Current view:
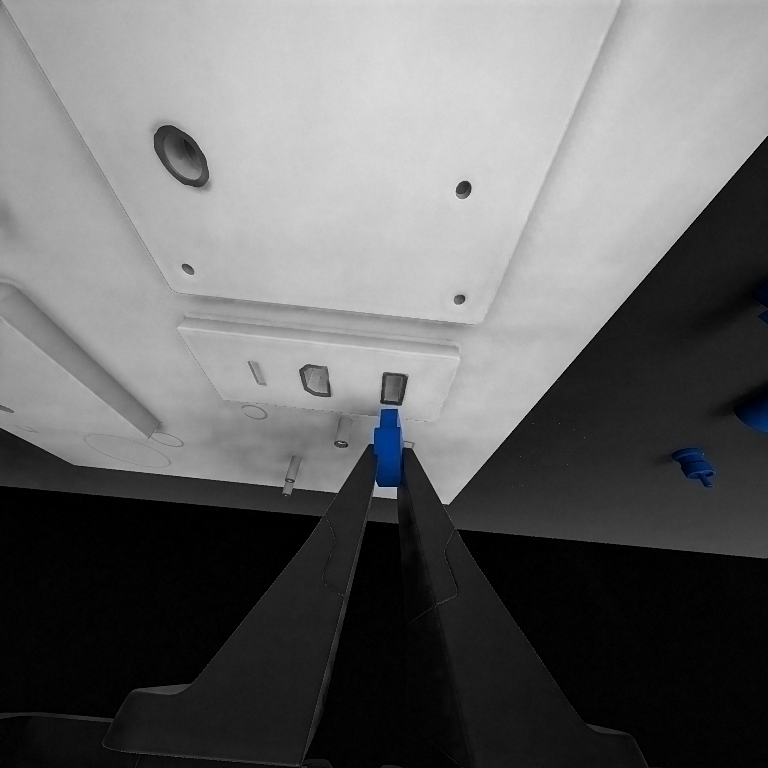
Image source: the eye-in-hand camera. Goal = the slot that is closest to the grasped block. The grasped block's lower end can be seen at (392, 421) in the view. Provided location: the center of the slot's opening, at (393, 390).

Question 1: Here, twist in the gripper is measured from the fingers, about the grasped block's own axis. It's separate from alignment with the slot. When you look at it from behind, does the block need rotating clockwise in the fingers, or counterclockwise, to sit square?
clockwise

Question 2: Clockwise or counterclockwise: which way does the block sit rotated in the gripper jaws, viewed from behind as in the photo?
Counterclockwise

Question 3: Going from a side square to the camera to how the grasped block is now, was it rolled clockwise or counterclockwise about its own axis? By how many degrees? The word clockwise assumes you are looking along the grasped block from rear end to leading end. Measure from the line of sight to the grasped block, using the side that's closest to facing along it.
Counterclockwise, 9°

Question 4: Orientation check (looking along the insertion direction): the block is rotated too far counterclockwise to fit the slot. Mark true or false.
True

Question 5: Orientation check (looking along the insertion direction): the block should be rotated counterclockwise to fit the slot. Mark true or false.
False

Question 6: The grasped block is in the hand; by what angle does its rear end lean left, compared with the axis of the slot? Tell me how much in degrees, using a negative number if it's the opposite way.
0

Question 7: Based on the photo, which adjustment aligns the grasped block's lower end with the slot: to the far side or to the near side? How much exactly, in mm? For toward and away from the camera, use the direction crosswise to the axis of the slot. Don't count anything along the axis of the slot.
Far side, 0.5 mm
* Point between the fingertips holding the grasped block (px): (391, 450)
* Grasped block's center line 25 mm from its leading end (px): (389, 478)
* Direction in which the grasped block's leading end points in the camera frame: [0.07, -0.74, 0.67]
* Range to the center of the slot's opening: 12.7 cm
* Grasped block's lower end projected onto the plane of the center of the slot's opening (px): (394, 389)
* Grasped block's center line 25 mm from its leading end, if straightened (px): (388, 479)
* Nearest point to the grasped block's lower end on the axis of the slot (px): (390, 422)
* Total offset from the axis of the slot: 0.8 mm
